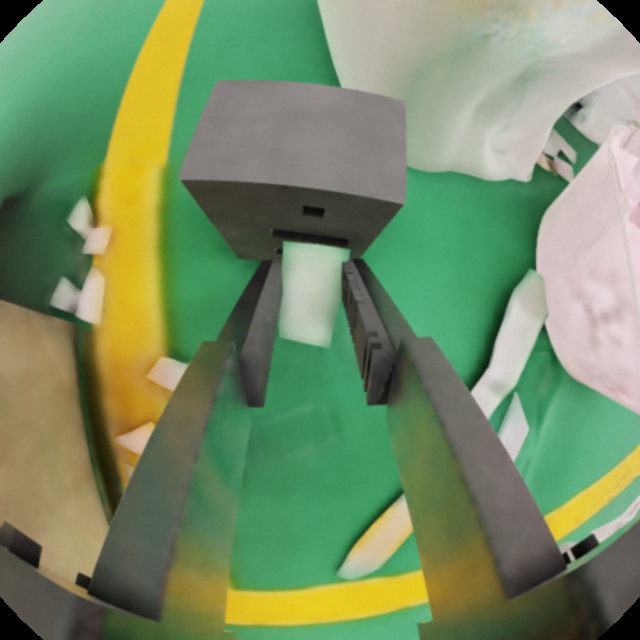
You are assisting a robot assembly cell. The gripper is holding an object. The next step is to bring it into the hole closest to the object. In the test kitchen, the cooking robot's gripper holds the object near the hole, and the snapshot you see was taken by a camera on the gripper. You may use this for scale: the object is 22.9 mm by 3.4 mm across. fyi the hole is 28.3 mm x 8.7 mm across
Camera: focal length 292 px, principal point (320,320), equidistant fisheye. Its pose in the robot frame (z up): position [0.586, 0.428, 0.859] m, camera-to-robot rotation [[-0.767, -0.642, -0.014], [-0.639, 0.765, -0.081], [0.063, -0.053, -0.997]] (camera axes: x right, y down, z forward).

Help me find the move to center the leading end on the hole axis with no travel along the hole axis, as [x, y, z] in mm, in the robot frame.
[2.4, 1.6, -4.8]
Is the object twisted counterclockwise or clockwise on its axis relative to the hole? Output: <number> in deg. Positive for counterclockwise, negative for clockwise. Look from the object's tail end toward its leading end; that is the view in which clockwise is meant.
7
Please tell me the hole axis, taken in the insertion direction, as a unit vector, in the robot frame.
[0.54, -0.84, 0.00]
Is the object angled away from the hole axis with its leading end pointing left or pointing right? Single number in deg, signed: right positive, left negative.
1
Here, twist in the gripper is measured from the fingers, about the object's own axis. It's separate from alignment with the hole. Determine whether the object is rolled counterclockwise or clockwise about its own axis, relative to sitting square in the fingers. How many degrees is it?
7° counterclockwise
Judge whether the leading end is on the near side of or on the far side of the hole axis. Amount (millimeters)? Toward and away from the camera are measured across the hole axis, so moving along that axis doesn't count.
4.8 mm to the near side
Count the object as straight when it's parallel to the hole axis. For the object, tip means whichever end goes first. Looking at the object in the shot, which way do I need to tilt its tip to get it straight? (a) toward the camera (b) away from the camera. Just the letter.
b
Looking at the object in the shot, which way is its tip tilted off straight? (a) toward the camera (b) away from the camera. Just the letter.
a
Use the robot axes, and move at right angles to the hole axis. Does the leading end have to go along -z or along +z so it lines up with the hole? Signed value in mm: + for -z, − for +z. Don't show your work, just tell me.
4.8
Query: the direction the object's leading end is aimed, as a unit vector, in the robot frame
[0.52, -0.83, 0.21]
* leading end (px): (317,244)
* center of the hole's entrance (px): (309,237)
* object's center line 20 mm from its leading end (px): (308,302)
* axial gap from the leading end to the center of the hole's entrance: 3.8 mm
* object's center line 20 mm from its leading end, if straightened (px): (309,302)
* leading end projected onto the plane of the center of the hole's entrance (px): (318,234)
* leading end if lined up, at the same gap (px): (308,247)
